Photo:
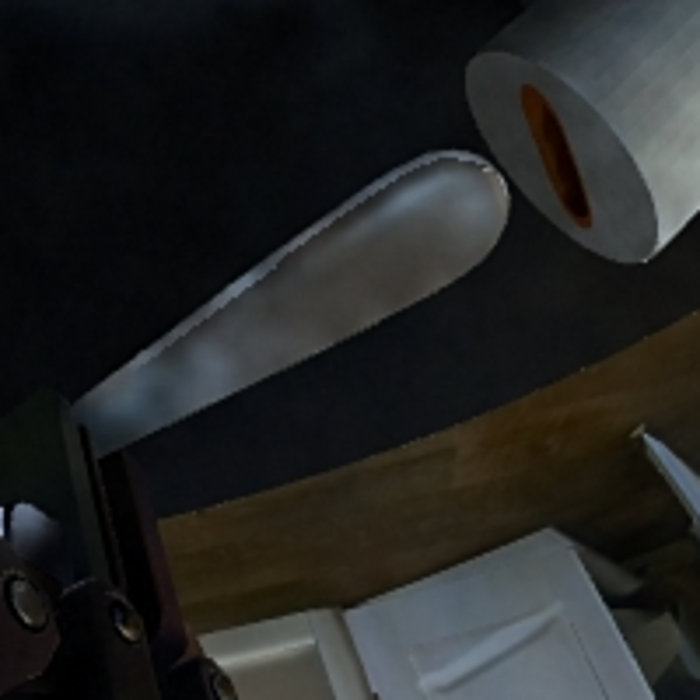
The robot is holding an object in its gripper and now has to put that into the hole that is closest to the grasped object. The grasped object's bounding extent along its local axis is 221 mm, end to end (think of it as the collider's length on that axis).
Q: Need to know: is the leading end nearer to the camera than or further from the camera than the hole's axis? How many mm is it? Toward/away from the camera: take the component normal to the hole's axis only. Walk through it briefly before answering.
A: Leading end at (503, 181), hole at (558, 160)
Gap along the axis ≈ 8.8 mm
Pushed straight in, it lands at (545, 142)
Its miss has a component of 2.3 px nearer to the camera
Scale that way ≈ 2.98 px/mm
Offset = 2.3 / 2.98 = 0.8 mm
Answer: Nearer, 0.8 mm
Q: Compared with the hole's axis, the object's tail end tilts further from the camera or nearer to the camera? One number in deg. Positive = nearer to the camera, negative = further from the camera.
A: -12
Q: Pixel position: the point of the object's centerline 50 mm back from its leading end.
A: (195, 365)
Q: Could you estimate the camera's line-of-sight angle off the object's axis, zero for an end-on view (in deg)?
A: 80 degrees
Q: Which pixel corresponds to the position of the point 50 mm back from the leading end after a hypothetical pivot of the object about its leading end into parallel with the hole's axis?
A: (226, 425)
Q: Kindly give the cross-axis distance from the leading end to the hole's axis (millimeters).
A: 3.1 mm
